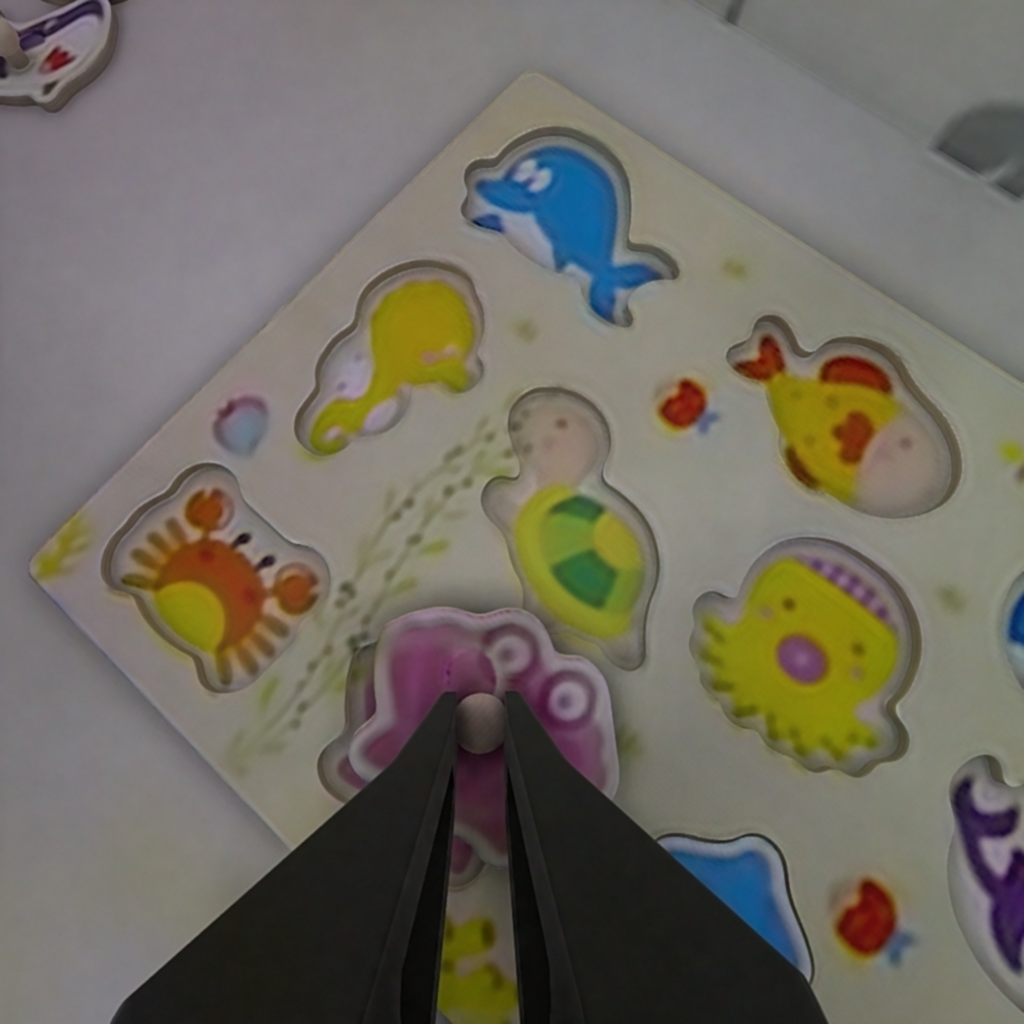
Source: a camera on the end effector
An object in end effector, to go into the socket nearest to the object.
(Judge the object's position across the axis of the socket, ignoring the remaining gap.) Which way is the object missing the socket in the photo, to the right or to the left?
It's missing it to the right.

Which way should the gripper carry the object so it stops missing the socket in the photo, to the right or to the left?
It should carry it to the left.

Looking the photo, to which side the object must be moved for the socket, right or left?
Left

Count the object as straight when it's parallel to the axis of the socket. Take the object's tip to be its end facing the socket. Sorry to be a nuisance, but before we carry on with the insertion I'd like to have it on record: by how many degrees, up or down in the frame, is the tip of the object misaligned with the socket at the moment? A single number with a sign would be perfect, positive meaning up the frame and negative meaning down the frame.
+9°

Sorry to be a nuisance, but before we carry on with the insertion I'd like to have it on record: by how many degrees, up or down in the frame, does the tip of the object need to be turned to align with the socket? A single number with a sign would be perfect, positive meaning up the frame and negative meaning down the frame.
-9°

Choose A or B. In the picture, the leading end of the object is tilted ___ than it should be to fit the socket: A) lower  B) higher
B

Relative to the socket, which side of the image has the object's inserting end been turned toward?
Left

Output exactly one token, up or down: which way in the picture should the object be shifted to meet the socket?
down

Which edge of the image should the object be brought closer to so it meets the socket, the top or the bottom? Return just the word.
bottom
